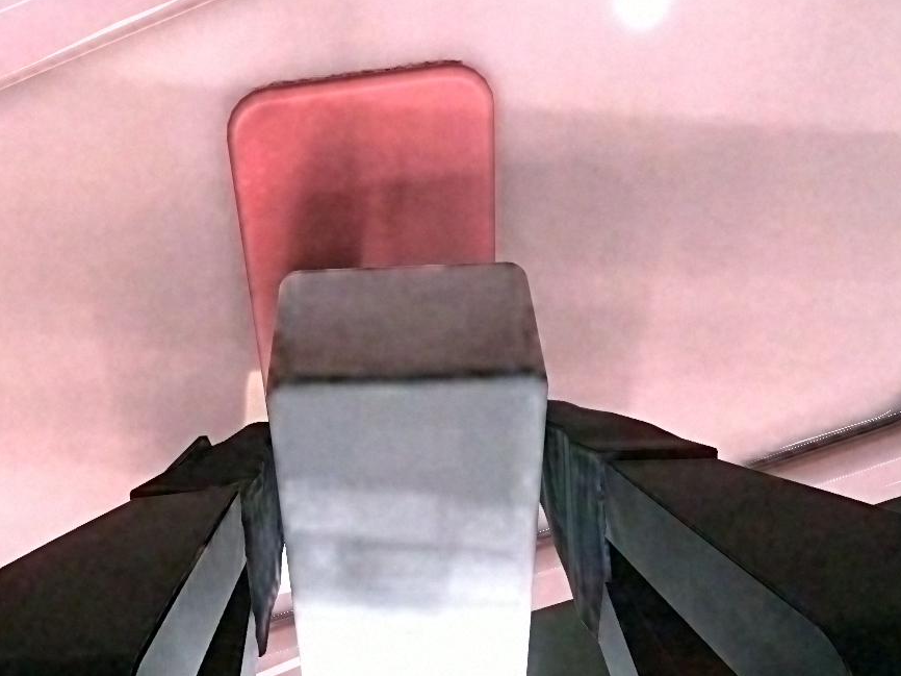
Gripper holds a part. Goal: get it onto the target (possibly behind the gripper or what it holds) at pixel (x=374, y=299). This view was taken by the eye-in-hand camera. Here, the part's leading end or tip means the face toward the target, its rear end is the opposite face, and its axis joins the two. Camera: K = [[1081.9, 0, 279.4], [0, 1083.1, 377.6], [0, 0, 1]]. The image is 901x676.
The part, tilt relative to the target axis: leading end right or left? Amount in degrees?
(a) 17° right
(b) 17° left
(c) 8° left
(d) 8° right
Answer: d
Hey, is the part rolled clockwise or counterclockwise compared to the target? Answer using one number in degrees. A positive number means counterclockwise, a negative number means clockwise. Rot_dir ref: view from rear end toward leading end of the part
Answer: -1
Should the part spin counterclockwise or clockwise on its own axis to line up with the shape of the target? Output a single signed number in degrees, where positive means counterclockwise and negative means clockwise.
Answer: 1
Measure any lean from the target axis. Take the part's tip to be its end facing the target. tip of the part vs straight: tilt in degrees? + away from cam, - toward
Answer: -3°
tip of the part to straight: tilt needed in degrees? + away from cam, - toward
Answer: +3°
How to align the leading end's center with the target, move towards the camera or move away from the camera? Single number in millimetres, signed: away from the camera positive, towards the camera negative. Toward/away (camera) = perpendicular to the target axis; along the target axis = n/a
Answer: -7.5
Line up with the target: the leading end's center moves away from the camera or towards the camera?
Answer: towards
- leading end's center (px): (406,466)
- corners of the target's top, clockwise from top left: (218,98), (497,61), (499,460), (277,488)
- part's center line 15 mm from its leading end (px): (409,541)
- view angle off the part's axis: 43°
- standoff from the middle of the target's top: 37.1 mm
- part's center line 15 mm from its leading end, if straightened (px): (423,534)
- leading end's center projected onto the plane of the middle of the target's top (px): (374,337)
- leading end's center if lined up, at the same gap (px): (408,424)
